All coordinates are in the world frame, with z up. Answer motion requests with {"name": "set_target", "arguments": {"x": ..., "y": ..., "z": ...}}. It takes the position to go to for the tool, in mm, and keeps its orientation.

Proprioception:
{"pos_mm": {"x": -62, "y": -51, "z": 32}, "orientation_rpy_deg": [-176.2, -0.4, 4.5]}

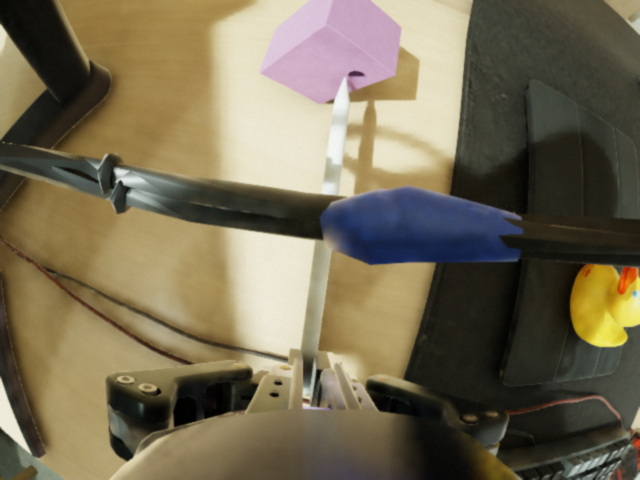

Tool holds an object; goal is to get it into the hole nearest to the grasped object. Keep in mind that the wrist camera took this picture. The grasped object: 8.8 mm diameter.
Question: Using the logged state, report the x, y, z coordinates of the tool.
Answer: {"x": -62, "y": -51, "z": 32}

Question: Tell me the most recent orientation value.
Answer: [-176.2, -0.4, 4.5]
